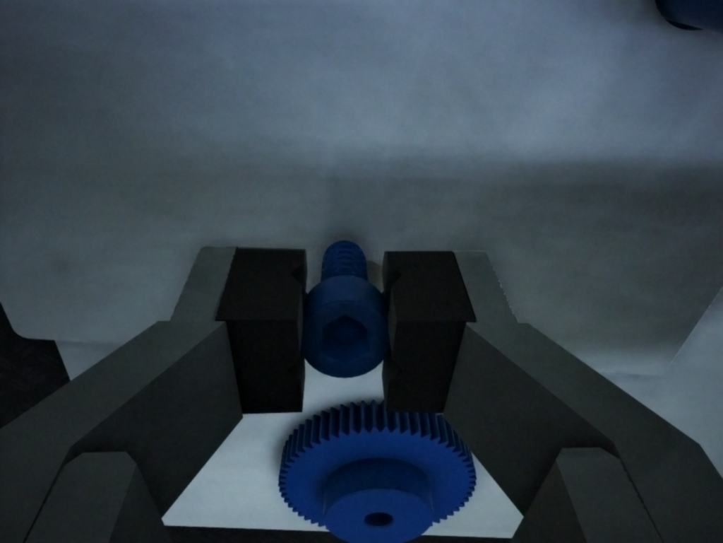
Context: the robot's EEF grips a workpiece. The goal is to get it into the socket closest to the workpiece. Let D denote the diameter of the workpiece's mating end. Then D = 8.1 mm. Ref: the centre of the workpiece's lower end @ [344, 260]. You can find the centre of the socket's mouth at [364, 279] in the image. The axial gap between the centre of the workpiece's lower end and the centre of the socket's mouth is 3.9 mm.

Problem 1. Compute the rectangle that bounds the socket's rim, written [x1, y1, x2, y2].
[342, 261, 385, 296]
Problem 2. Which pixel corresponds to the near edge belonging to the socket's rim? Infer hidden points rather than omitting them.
[364, 261]
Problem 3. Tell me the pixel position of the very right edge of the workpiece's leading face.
[366, 260]
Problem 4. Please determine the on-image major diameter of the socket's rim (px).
43
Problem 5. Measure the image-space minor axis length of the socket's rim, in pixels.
35
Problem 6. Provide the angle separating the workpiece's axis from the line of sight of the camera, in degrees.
23
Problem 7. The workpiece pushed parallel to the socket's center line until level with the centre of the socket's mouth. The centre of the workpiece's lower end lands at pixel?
[344, 249]
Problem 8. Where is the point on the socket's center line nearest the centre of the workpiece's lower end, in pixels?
[364, 290]
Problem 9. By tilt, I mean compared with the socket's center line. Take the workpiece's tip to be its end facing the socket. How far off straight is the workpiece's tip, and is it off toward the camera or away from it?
11°, away from the camera
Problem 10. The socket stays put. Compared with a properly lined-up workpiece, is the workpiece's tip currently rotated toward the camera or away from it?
The tip is rotated 11° away from the camera.
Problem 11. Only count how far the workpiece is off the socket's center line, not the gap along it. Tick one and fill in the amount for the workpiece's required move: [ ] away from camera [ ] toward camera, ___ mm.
Away from camera, 7.2 mm
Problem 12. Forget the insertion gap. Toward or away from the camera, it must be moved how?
Away from the camera
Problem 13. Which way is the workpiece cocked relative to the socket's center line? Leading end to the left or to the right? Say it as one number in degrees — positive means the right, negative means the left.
-1
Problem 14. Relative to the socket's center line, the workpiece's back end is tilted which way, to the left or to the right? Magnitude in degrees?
1 degree right
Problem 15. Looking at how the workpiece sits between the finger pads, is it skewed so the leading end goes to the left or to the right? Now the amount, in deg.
1 degree right
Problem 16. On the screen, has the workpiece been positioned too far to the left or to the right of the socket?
It has been positioned too far to the left.
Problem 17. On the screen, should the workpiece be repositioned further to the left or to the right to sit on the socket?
It should be repositioned further to the right.
